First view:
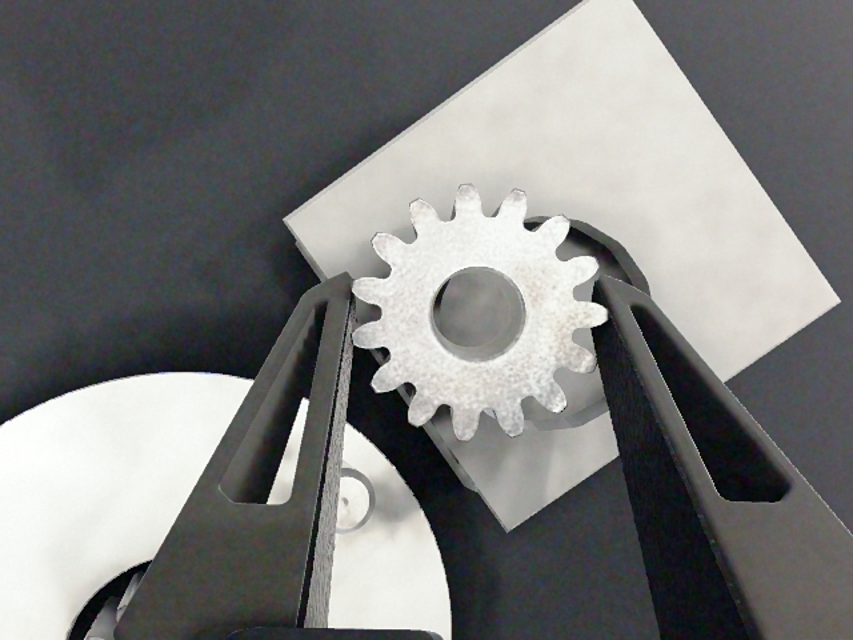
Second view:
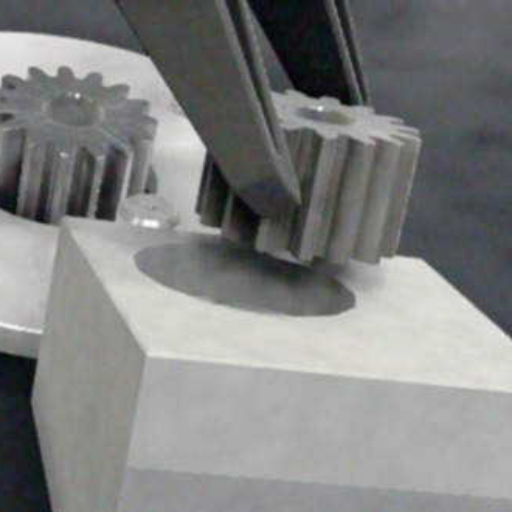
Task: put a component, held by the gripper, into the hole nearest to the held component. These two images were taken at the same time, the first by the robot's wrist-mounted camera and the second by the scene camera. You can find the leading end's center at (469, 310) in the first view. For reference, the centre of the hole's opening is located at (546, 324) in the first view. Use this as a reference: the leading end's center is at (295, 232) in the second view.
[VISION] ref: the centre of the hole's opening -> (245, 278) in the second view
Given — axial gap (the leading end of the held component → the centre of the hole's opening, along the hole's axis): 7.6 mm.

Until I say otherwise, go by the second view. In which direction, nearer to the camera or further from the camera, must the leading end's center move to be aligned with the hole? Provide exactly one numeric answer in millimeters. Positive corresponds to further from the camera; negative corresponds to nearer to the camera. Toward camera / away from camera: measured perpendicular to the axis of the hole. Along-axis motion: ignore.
-15.1

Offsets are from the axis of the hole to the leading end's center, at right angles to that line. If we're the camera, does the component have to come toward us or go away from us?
toward us

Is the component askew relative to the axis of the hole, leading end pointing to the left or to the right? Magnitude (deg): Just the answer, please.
0°

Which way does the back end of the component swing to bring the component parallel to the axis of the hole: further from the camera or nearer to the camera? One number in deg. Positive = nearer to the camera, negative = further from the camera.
-1

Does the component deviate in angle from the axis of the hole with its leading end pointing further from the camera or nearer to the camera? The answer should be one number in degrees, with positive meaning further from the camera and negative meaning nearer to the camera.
1

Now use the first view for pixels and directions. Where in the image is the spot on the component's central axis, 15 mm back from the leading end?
(474, 312)

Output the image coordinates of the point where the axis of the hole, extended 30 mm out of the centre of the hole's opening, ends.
(576, 333)

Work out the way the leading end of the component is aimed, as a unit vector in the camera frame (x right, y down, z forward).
[0.01, -0.04, 1.00]

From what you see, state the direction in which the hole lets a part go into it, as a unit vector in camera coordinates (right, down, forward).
[0.02, -0.05, 1.00]

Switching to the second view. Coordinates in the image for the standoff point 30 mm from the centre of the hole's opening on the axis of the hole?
(274, 132)

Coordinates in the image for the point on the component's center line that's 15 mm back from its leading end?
(309, 162)

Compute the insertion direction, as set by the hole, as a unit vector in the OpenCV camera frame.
[-0.19, 0.92, 0.34]

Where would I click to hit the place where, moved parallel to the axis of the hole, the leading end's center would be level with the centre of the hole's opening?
(287, 268)

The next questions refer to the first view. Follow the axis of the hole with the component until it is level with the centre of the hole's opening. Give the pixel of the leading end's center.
(467, 308)

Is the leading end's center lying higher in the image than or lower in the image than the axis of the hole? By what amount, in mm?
3.3 mm higher
